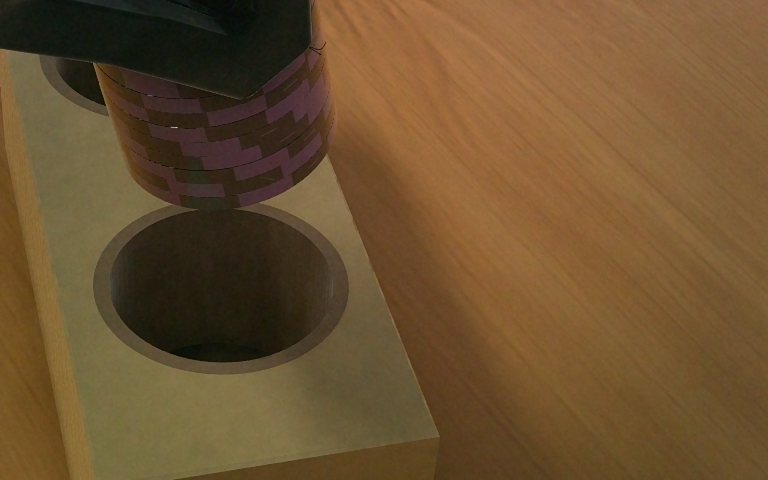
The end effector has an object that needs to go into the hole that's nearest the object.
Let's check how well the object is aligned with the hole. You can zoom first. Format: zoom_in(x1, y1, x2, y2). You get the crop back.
zoom_in(50, 20, 500, 470)
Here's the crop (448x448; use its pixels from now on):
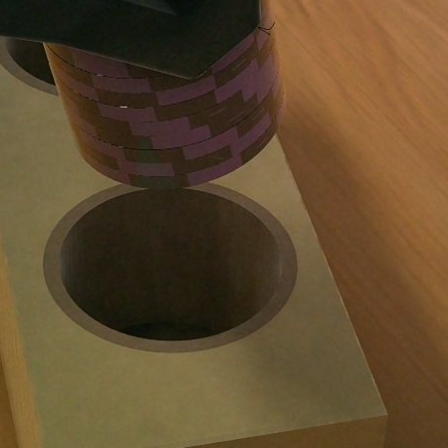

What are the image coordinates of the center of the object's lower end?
(177, 108)

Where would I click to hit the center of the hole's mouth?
(171, 260)

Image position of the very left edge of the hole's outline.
(58, 257)

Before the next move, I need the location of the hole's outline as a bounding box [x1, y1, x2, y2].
[59, 188, 281, 340]

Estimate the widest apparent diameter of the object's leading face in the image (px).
219 px

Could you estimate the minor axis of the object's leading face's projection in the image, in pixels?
153 px

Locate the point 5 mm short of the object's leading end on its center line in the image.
(173, 88)

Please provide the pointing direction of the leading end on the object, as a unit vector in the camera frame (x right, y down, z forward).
[0.10, 0.65, 0.75]

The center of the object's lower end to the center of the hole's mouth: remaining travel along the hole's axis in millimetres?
38.2 mm

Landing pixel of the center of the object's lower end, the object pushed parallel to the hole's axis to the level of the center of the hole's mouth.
(173, 259)

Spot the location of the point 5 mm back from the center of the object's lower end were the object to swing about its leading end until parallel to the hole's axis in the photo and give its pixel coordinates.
(178, 86)

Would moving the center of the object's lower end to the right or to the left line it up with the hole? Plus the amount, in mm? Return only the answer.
Left, 0.5 mm

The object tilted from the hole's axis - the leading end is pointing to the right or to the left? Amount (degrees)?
Right, 10.6°

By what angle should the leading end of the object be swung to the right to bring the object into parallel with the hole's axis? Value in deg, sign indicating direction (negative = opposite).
-10.6

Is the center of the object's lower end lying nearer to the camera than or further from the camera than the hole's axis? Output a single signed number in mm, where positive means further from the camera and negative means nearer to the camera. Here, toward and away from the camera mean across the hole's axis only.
+0.3

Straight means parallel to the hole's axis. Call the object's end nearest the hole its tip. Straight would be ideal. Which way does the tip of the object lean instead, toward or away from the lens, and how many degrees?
Away from the lens, 6.9°

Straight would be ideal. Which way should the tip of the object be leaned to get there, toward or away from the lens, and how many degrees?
Toward the lens, 6.9°
